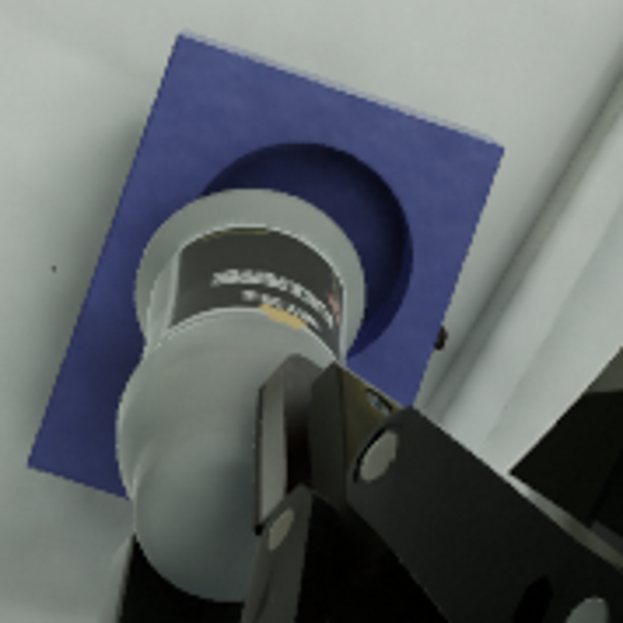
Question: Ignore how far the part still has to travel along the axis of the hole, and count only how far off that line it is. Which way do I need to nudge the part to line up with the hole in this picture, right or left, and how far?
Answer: Right, 9.7 mm
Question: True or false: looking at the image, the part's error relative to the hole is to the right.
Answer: False
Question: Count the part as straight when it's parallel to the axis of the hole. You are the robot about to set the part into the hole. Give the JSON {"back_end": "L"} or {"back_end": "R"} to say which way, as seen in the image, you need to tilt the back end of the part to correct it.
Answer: {"back_end": "R"}
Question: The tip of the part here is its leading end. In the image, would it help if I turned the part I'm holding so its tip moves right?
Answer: No
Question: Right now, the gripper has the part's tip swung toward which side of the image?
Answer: Right
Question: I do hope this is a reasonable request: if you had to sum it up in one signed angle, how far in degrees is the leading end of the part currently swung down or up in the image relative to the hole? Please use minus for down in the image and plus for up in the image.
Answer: +14°
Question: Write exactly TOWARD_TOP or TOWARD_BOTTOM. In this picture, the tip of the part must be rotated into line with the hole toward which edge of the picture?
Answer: TOWARD_BOTTOM
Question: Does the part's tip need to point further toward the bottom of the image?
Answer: Yes
